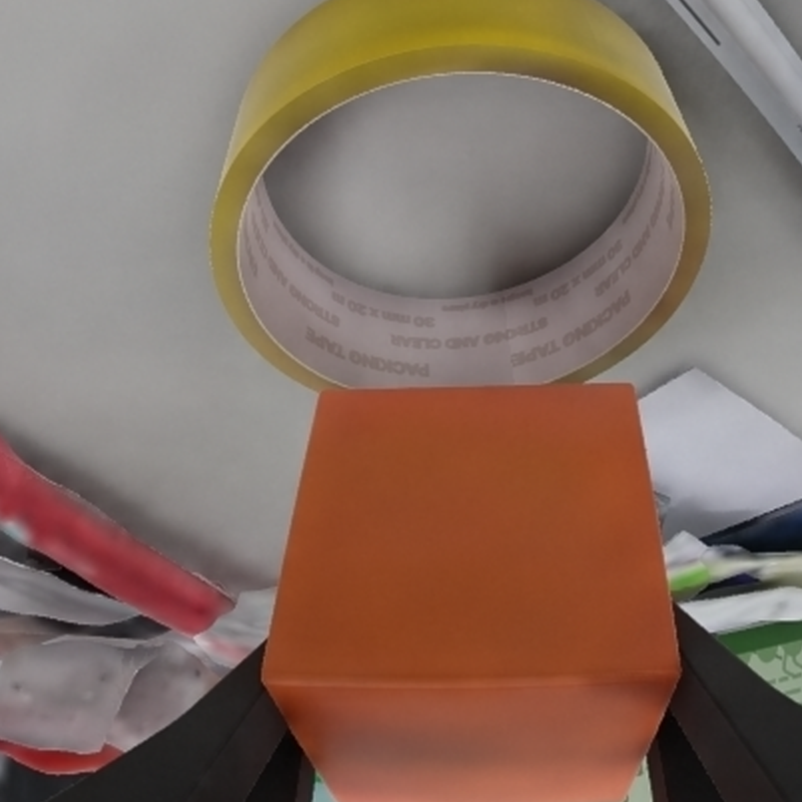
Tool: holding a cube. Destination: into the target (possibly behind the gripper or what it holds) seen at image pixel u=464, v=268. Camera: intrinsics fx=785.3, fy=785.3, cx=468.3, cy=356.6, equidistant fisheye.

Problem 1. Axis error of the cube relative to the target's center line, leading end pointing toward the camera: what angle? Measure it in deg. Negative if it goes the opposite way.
-9
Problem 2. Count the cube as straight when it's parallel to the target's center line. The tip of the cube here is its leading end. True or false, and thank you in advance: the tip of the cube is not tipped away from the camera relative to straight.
False
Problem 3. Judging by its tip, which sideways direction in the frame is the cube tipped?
Right
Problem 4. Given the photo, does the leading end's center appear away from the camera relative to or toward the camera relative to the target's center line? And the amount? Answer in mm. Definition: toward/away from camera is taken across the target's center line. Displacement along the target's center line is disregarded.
away, 25 mm
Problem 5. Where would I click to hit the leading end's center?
x=479, y=489
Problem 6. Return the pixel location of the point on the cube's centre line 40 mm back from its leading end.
x=482, y=702
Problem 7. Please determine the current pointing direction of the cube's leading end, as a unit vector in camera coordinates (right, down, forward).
[0.00, -0.66, 0.76]
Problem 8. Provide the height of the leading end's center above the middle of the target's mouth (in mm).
29 mm
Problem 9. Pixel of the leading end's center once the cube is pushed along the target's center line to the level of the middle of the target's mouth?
x=468, y=362
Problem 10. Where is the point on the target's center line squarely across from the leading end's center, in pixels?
x=477, y=402
